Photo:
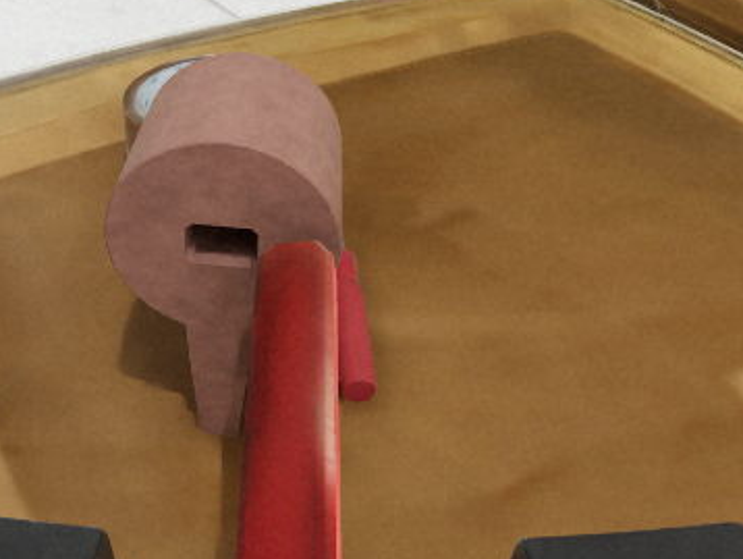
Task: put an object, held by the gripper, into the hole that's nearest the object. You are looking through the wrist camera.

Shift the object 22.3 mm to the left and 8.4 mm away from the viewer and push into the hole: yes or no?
No. Tilt the object's rear end 7° toward the viewer, pivoting on its leading end. Turn it 12° clockwise, as seen from its rear end. Then make that move, and push it straight in.
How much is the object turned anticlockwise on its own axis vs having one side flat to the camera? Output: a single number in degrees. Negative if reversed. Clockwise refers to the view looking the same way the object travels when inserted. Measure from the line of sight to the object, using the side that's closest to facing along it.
10
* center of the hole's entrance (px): [221, 246]
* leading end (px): [298, 254]
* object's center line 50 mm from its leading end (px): [291, 403]
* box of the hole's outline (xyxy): [184, 223, 259, 268]
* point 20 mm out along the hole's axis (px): [212, 290]
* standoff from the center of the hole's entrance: 9.8 mm
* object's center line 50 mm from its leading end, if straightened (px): [289, 388]
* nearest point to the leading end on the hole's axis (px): [217, 267]
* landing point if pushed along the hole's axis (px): [299, 233]
